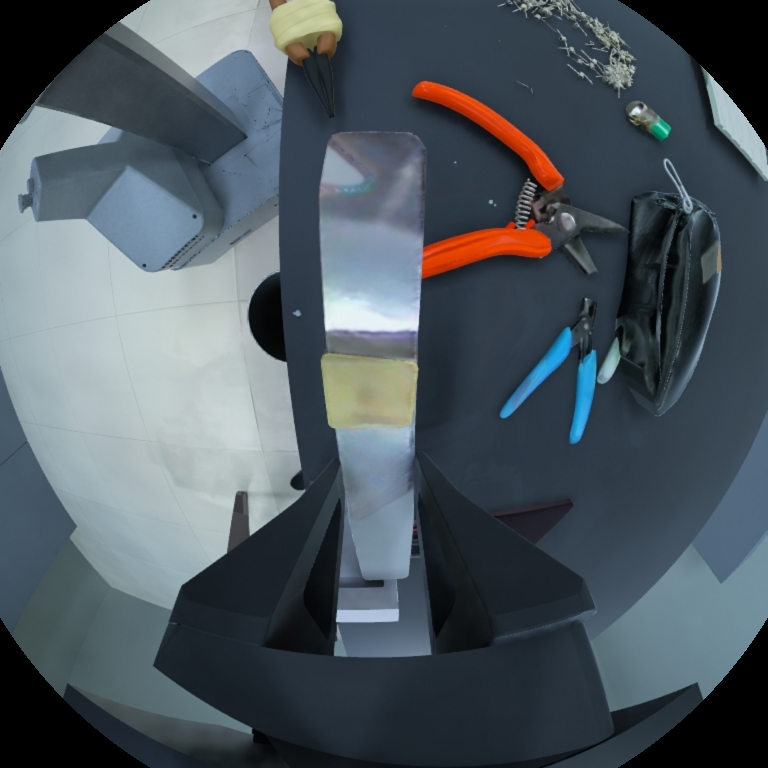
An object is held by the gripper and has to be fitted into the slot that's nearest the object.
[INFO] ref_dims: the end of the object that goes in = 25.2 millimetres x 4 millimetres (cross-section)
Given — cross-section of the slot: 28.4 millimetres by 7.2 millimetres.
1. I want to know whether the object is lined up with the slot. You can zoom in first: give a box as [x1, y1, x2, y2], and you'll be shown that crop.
[290, 430, 480, 620]
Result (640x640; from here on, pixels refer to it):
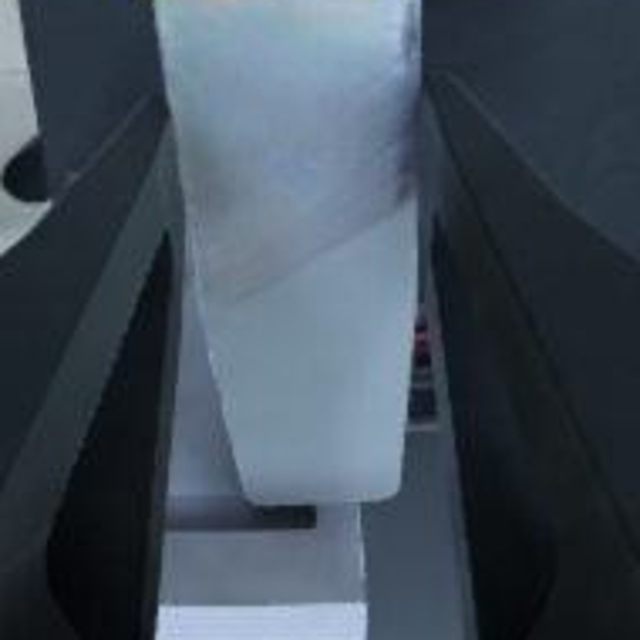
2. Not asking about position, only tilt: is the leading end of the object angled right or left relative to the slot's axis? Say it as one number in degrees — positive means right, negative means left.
+1
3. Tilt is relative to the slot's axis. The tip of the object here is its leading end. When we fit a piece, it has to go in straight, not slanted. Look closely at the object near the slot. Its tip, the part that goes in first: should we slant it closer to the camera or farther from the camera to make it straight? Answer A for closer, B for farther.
A
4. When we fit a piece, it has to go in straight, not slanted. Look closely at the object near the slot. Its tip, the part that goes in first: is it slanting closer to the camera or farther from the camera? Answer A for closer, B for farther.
B
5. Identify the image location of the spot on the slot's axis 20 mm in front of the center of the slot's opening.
(219, 452)
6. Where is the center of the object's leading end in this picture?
(319, 496)
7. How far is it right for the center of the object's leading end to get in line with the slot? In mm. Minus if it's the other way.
-14.8
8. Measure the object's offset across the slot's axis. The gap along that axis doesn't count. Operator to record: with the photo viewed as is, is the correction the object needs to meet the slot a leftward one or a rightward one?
Leftward
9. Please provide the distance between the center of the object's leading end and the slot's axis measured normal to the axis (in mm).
14.9 mm
